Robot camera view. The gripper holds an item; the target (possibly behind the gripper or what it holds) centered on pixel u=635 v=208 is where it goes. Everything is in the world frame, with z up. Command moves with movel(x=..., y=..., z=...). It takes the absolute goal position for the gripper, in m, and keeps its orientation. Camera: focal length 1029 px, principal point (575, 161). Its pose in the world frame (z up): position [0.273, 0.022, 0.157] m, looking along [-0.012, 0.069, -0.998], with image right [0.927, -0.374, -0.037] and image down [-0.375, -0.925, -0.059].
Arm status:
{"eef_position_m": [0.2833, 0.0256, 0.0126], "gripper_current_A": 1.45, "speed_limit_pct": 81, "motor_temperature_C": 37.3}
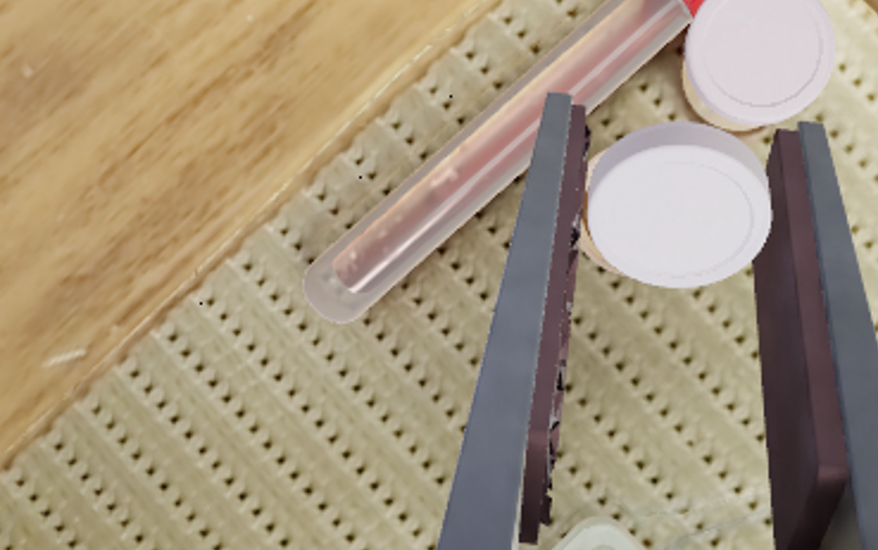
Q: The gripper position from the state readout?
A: [0.2833, 0.0256, 0.0126]
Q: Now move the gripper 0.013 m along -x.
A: movel(x=0.2703, y=0.0256, z=0.0126)
